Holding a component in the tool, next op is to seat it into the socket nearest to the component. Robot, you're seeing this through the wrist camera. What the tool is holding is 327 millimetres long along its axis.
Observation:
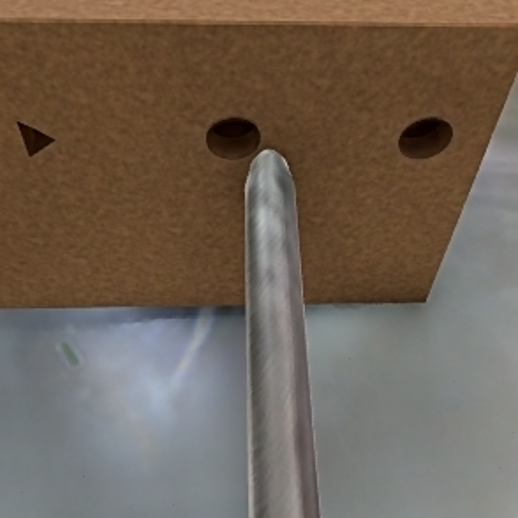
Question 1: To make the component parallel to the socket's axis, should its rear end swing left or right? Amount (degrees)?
Right, 1.2°
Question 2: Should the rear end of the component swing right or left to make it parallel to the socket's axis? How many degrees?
Right, 1.2°
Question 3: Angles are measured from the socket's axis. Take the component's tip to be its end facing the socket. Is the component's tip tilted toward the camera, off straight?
Yes.
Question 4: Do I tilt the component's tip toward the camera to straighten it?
No.
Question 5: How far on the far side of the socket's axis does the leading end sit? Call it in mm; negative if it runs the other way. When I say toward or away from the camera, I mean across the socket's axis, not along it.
-4.9
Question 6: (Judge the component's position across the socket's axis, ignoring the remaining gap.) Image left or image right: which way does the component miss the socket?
Image right
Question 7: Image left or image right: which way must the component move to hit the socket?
Image left
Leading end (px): [268, 155]
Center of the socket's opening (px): [233, 139]
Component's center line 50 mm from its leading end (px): [275, 286]
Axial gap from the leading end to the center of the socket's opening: 17.2 mm
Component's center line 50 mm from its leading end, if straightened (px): [278, 275]
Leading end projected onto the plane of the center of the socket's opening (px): [265, 121]
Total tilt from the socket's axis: 4.5°
